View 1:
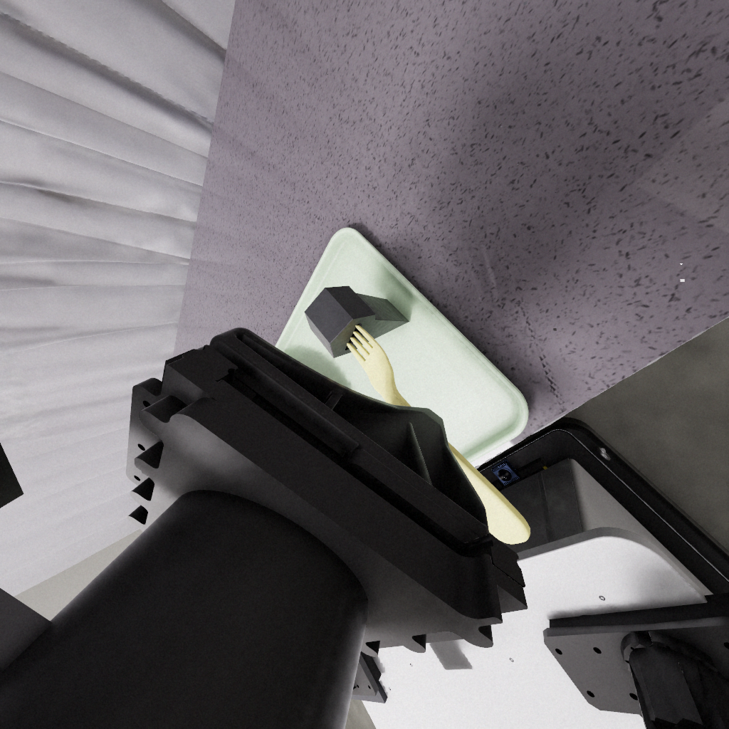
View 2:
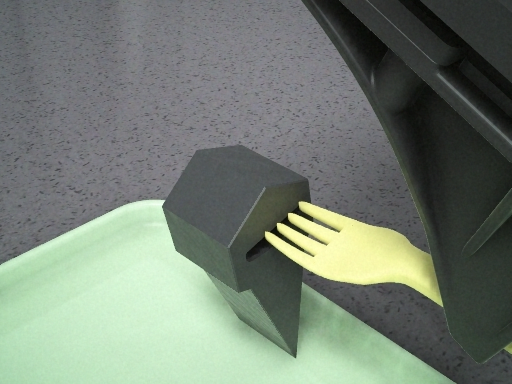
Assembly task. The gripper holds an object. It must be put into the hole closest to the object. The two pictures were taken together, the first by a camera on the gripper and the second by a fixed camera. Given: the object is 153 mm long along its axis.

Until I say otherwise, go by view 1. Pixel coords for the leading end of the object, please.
(352, 334)
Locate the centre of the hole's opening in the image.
(354, 337)
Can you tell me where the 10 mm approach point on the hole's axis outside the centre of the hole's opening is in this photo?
(362, 346)
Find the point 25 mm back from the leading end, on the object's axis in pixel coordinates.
(373, 358)
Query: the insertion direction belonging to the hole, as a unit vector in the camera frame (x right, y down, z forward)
[-0.61, -0.72, 0.33]
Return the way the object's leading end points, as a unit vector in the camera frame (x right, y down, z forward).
[-0.62, -0.72, 0.33]
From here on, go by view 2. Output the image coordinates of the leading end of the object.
(283, 219)
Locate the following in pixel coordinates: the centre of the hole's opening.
(274, 236)
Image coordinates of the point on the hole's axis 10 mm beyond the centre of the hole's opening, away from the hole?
(295, 248)
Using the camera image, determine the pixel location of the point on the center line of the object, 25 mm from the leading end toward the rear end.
(338, 251)
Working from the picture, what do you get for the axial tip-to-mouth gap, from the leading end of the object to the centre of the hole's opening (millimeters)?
0.7
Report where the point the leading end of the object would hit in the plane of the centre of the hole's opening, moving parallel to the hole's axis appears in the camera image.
(281, 219)
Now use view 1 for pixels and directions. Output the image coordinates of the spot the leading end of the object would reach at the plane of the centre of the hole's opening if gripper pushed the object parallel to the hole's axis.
(351, 333)
